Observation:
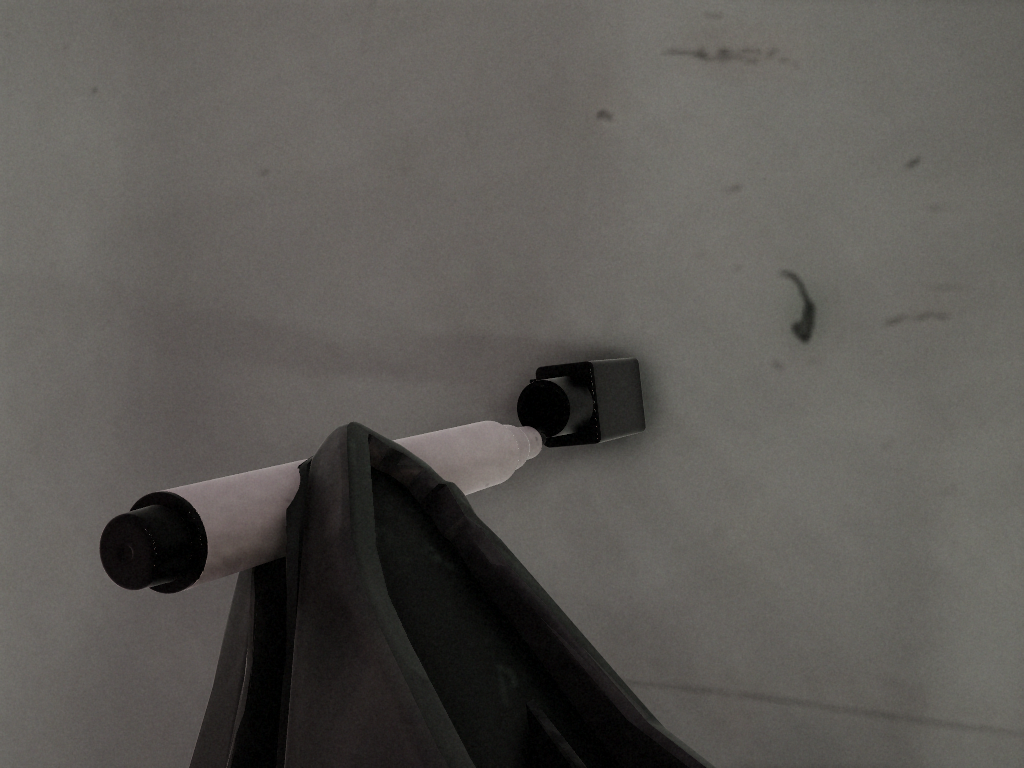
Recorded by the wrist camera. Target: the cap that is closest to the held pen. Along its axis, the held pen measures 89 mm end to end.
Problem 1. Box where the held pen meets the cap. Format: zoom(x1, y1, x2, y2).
zoom(450, 330, 630, 510)
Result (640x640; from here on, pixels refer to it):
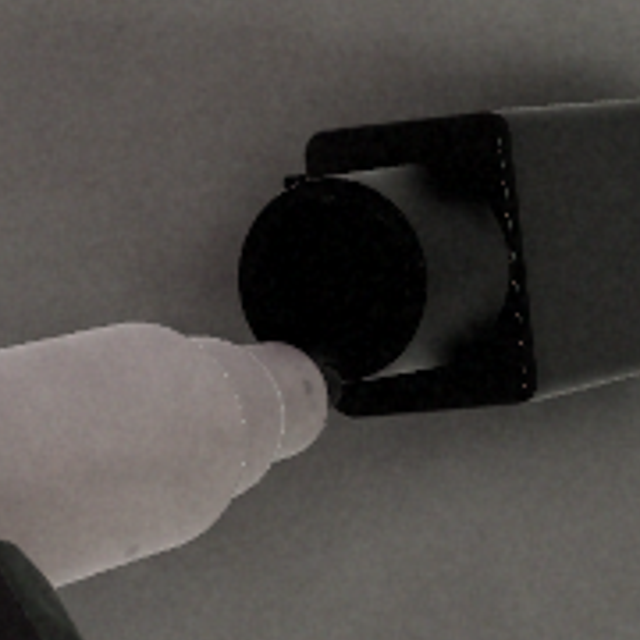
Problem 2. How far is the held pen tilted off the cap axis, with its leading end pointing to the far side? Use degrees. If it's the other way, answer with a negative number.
0
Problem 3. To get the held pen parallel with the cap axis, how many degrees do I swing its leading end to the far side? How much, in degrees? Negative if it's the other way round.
0
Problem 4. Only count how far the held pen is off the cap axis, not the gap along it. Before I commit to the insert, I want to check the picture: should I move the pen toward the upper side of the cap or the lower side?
Move it toward the upper side in the picture.
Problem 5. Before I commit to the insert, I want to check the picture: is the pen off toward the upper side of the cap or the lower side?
It's off toward the lower side in the picture.
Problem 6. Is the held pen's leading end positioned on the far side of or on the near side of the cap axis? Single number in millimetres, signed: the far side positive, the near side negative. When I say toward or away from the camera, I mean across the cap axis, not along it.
-0.2
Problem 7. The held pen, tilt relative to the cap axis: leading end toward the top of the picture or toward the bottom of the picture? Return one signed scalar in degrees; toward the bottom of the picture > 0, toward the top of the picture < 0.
-1
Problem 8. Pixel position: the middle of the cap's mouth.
(329, 281)
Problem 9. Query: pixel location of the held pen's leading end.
(325, 385)
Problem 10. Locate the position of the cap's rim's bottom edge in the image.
(345, 363)
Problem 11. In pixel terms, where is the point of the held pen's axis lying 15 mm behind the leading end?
(177, 426)
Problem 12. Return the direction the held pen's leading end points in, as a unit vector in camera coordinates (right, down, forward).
[0.42, -0.07, 0.90]
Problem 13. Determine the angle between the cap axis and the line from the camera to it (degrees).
24
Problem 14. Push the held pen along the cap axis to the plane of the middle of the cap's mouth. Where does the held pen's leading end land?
(353, 379)
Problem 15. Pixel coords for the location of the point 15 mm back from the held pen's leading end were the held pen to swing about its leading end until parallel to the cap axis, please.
(175, 418)
